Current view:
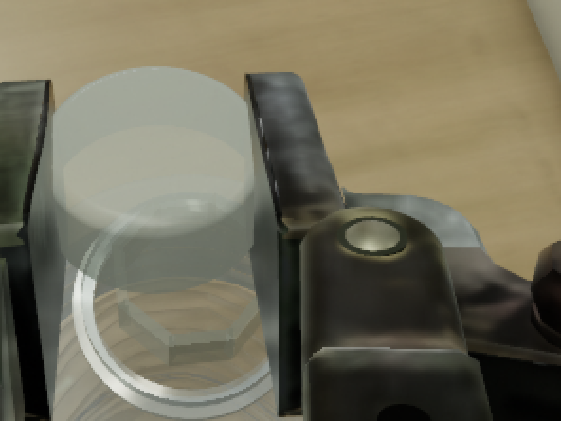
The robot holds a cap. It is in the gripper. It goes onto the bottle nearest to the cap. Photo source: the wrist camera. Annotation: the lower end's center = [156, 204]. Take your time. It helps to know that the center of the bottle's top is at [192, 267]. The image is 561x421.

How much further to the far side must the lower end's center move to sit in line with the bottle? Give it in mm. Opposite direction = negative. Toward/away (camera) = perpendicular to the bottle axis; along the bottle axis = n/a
-4.8
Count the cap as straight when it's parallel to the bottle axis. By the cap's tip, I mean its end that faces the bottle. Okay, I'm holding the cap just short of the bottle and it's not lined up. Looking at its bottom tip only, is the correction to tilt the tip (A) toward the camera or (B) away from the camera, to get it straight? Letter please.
B
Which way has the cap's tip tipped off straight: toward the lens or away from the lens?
Toward the lens, by 16°.
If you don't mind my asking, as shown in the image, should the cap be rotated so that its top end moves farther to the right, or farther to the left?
Its top end should move 2° farther to the right.
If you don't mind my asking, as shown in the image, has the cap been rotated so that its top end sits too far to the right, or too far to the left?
Its top end sits 2° too far to the left.
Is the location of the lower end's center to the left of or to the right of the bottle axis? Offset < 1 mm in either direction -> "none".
Left
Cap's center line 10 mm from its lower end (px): [152, 146]
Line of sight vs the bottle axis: 21°
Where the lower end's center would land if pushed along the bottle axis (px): [156, 229]
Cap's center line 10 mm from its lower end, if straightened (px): [155, 167]
